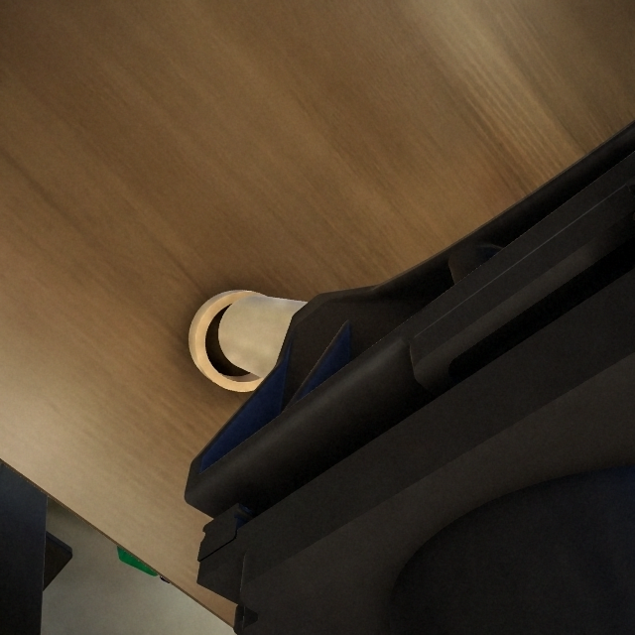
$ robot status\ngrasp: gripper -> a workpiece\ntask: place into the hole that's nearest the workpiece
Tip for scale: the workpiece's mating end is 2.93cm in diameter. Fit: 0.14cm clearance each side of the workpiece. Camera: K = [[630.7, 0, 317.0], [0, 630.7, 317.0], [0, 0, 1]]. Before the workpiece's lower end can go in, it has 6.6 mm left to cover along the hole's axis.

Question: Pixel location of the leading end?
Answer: [254, 332]
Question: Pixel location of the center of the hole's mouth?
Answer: [246, 341]
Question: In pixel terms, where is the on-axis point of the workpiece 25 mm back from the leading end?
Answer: [278, 340]
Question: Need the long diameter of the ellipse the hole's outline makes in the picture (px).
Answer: 82 px
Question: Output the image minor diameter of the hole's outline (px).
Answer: 78 px
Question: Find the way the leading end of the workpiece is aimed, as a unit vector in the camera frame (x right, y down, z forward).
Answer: [-0.44, -0.09, 0.89]
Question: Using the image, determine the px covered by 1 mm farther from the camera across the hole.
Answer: 2.4
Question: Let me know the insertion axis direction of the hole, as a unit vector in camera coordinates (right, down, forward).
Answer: [-0.37, -0.07, 0.93]
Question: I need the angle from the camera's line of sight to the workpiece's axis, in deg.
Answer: 21.7°
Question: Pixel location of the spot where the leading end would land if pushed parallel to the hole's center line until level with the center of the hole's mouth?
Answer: [249, 331]
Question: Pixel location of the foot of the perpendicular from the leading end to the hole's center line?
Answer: [250, 343]
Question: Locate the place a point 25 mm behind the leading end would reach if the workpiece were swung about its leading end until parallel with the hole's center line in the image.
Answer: [273, 339]
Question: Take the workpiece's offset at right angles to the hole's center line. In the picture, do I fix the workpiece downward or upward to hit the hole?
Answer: Fix it downward in the picture.
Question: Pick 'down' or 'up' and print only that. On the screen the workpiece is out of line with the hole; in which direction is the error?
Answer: up
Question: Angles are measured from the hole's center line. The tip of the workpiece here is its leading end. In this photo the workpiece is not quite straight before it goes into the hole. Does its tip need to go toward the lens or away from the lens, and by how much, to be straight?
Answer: Away from the lens, 4.7°
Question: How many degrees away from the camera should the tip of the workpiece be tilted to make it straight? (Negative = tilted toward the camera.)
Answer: 4.7°
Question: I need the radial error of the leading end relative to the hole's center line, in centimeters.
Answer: 0.45 cm
